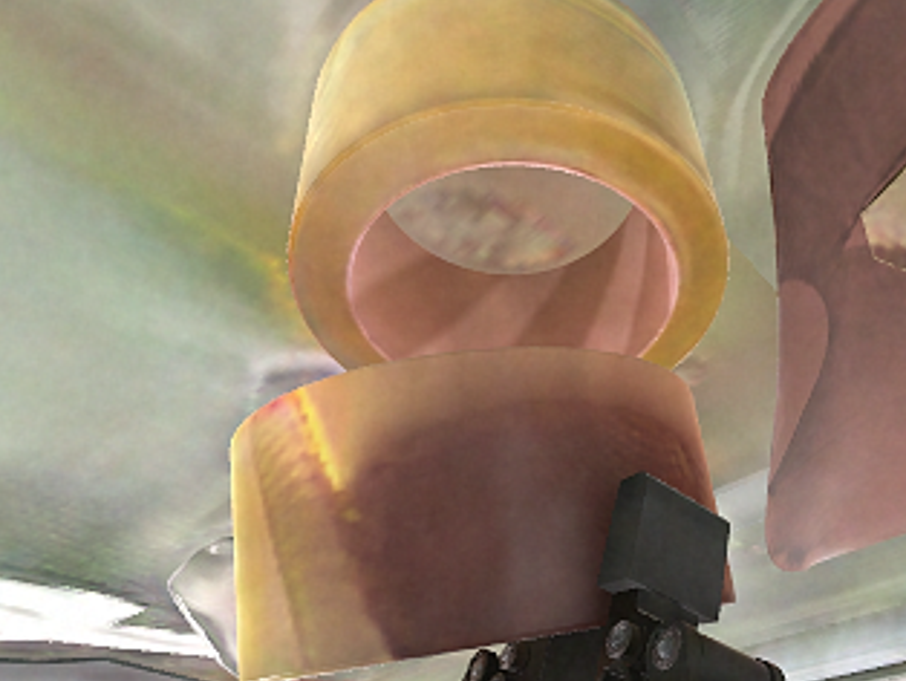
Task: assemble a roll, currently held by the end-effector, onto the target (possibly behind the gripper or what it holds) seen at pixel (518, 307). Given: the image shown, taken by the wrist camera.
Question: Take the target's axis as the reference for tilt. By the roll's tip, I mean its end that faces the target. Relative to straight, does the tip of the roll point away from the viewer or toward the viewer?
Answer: toward
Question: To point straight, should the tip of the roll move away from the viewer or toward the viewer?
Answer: away
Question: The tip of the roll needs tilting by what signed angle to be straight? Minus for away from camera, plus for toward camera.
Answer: -15°
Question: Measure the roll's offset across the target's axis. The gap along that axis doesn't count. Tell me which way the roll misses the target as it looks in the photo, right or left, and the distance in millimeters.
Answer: Left, 11 millimeters
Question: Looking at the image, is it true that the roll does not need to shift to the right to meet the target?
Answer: No
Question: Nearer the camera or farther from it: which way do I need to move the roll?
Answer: Nearer the camera.
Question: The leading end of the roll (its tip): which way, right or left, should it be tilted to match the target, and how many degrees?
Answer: Right, 5°
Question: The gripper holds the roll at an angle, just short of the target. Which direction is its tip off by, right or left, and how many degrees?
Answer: Left, 5 degrees
